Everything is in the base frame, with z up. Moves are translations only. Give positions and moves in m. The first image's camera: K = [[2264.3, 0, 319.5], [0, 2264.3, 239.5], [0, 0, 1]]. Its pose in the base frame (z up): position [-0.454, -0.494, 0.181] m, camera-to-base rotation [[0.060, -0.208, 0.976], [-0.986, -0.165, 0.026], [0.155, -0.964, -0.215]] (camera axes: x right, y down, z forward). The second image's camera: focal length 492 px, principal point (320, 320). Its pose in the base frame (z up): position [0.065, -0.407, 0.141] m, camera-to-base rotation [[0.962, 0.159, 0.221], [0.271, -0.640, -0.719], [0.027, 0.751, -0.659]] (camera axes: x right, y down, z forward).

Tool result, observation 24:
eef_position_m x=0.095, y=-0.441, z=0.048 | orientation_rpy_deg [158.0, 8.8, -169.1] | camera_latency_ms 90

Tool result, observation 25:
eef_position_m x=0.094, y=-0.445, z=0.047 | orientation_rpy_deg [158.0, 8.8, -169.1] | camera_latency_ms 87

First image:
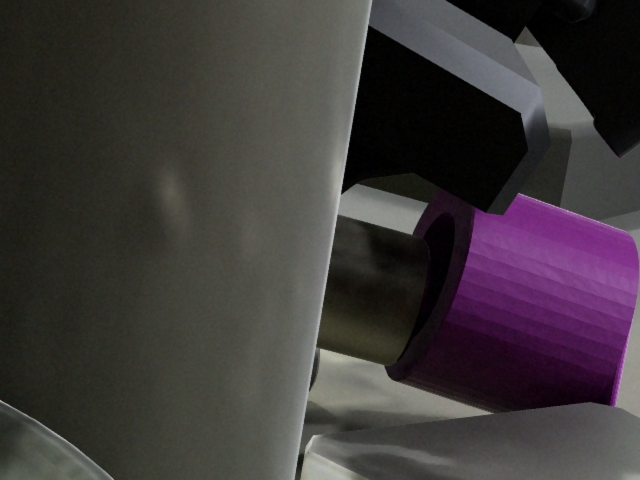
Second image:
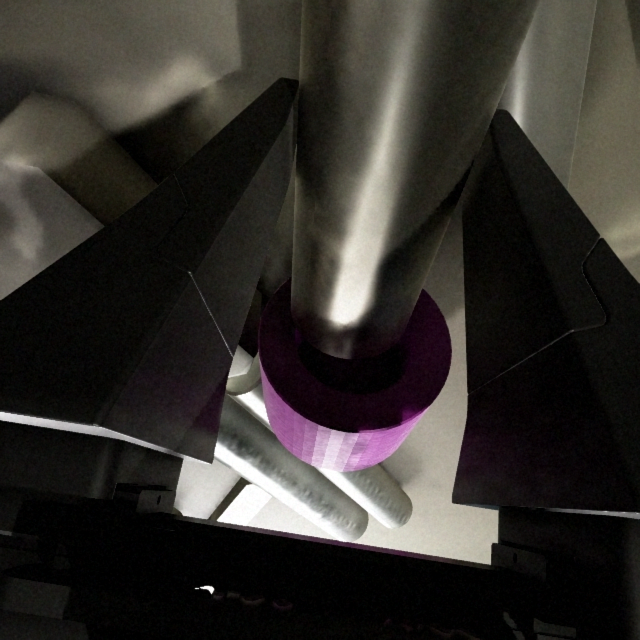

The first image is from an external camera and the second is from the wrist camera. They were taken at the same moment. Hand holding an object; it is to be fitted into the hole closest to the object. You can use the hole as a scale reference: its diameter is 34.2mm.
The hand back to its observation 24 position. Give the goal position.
x=0.095, y=-0.441, z=0.048
